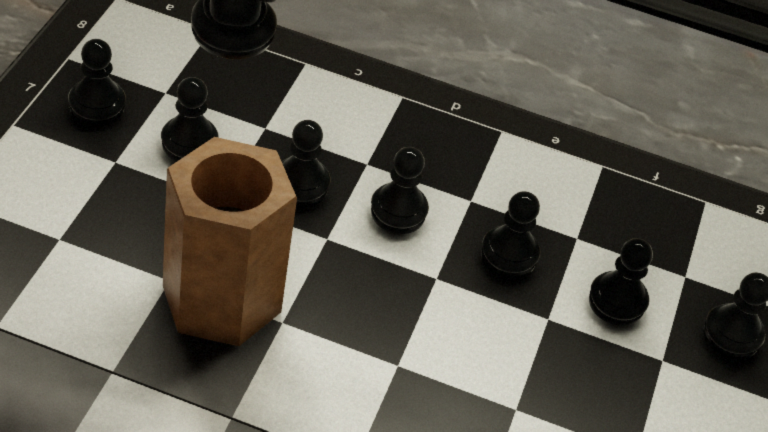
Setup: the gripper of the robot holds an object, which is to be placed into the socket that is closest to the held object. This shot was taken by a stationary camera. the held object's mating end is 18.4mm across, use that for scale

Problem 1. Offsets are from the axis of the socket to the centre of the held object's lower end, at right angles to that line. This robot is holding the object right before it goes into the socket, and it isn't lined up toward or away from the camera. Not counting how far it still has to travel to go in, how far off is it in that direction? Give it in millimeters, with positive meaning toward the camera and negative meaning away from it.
-5.8 mm
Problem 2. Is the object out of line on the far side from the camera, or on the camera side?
On the far side from the camera, 5.8 mm.
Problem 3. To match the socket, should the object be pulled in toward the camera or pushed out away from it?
Pulled in
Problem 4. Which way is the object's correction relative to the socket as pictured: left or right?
Right
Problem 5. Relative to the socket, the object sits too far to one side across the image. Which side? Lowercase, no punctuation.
left
